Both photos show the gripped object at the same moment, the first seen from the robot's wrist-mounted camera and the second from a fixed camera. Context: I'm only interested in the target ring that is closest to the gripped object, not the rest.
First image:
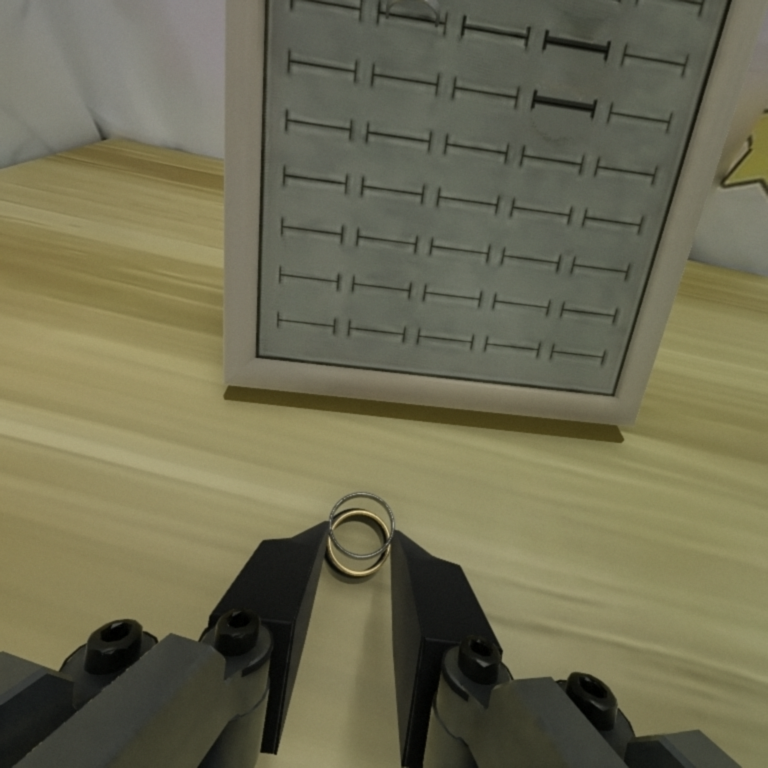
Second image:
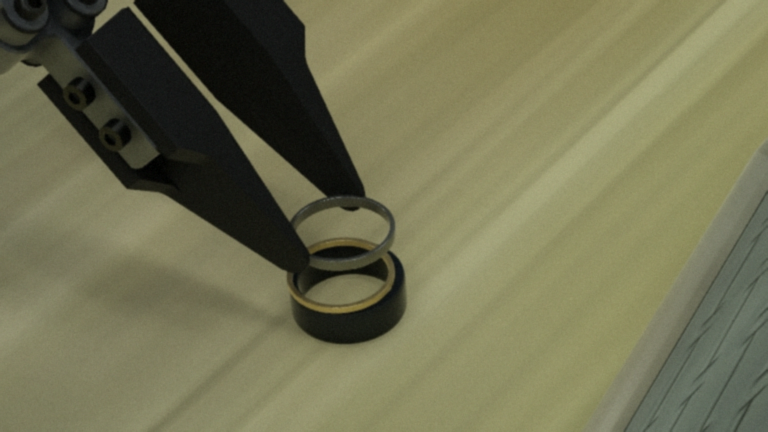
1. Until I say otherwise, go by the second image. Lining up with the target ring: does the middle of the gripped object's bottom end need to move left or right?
Left
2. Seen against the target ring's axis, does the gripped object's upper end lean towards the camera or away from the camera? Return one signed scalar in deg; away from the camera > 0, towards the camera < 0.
+1
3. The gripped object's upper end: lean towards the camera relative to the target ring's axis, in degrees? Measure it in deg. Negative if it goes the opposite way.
-1
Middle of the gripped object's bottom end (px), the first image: (361, 525)
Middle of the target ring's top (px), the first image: (359, 539)
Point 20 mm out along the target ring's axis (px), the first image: (365, 513)
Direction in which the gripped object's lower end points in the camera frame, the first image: [-0.12, 0.68, 0.72]
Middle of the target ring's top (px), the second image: (340, 271)
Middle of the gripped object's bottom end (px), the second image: (342, 236)
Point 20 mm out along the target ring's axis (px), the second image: (332, 191)
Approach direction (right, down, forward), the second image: [0.06, 0.78, 0.62]
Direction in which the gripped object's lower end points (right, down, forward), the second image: [0.07, 0.79, 0.61]
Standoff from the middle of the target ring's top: 0.9 cm
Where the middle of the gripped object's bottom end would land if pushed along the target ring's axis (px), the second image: (345, 271)
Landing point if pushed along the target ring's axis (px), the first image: (359, 536)
